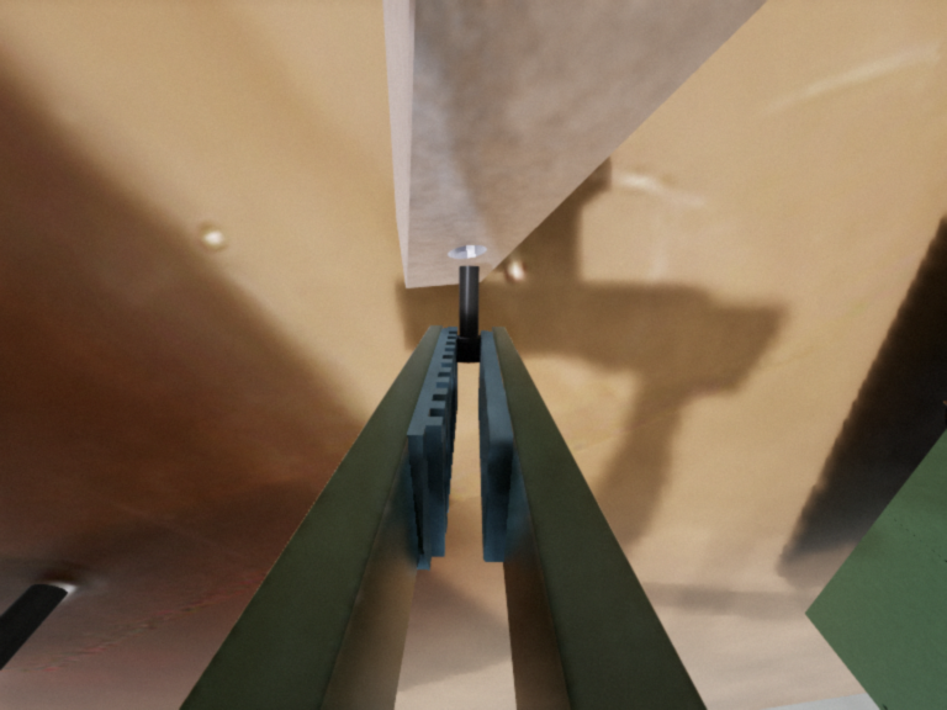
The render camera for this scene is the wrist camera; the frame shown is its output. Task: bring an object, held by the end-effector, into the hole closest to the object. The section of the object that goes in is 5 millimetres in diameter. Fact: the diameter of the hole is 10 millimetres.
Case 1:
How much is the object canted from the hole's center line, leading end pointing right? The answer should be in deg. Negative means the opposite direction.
8
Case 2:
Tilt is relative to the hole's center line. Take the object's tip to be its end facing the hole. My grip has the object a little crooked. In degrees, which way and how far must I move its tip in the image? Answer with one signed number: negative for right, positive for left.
8°
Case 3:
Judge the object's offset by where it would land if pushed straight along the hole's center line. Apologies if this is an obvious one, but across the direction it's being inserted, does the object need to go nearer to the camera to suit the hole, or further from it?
further
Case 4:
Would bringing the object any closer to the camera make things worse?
Yes
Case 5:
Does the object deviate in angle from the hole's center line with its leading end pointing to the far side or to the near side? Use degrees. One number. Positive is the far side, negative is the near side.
-8
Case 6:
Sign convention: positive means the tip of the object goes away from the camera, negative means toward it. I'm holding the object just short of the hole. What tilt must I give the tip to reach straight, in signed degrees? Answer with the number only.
8
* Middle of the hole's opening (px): (467, 252)
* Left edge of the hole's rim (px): (447, 255)
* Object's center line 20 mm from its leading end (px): (468, 348)
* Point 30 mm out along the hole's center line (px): (483, 370)
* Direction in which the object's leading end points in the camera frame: [0.00, -0.99, -0.16]
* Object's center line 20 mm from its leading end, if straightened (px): (480, 348)
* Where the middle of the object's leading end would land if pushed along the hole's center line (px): (466, 248)
